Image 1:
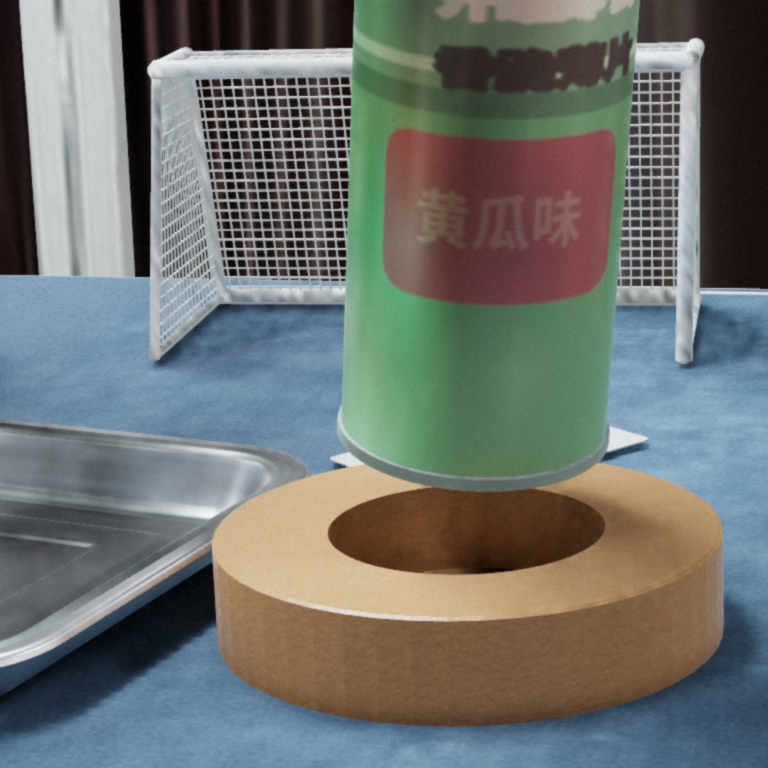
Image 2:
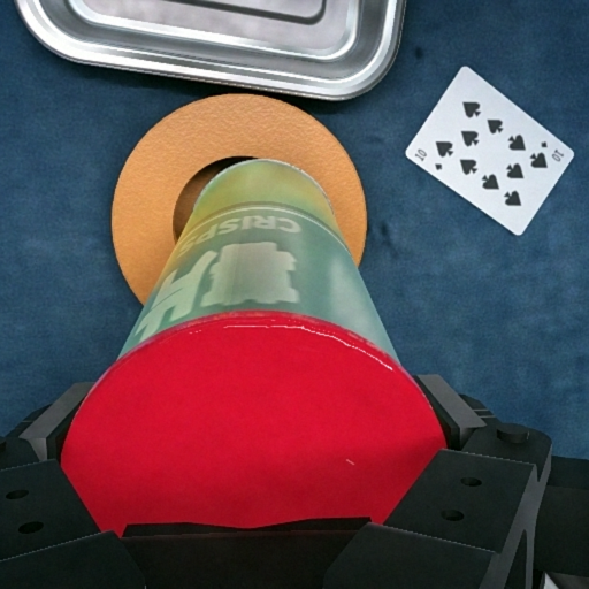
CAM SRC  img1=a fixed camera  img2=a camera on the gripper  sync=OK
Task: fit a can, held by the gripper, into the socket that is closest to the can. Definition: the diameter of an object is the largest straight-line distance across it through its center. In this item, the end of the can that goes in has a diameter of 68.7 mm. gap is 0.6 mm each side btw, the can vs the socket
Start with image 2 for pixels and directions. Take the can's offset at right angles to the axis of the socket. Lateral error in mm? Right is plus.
7.9 mm
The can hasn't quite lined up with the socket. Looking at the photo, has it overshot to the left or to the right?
It has overshot to the right.
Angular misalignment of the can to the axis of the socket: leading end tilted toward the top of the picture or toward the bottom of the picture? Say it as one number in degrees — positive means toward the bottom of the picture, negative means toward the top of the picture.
-7
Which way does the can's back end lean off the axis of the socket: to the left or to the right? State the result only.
left
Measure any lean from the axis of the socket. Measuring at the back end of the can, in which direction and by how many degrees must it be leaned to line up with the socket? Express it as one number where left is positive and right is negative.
-6°
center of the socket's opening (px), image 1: [466, 527]
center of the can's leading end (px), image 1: [472, 432]
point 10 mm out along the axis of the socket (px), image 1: [464, 489]
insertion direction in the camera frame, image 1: [0.04, 0.96, 0.26]
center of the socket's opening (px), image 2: [243, 226]
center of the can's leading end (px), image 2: [263, 232]
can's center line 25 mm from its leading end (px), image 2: [262, 246]
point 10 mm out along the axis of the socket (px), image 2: [244, 229]
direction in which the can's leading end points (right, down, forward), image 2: [-0.04, -0.33, 0.94]
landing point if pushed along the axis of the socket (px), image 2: [258, 226]
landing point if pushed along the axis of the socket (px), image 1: [475, 517]
